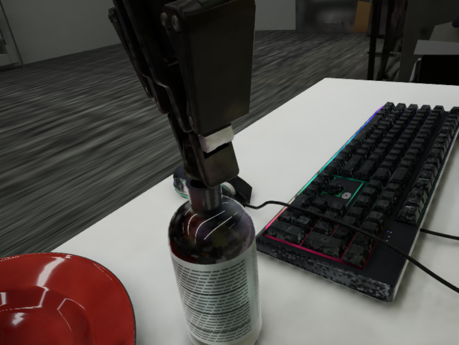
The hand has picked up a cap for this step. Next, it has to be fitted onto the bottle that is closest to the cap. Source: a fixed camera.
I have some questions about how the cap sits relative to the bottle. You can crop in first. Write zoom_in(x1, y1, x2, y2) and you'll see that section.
zoom_in(150, 130, 250, 230)
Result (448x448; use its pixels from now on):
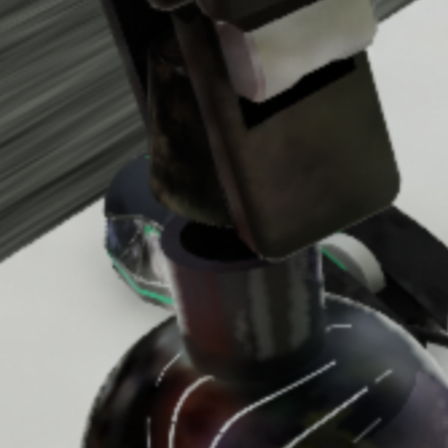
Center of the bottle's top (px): (239, 230)
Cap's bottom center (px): (246, 187)
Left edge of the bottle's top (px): (158, 242)
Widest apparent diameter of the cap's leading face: 194 px
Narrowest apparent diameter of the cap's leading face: 78 px
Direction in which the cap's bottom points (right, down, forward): [-0.04, 0.92, 0.40]
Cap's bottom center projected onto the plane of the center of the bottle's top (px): (251, 222)

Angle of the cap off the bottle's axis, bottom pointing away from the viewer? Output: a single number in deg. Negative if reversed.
-4

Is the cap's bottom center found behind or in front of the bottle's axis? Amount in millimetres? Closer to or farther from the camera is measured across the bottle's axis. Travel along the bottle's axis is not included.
Behind, 2 mm

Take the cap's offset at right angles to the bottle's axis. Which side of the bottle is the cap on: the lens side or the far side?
the far side
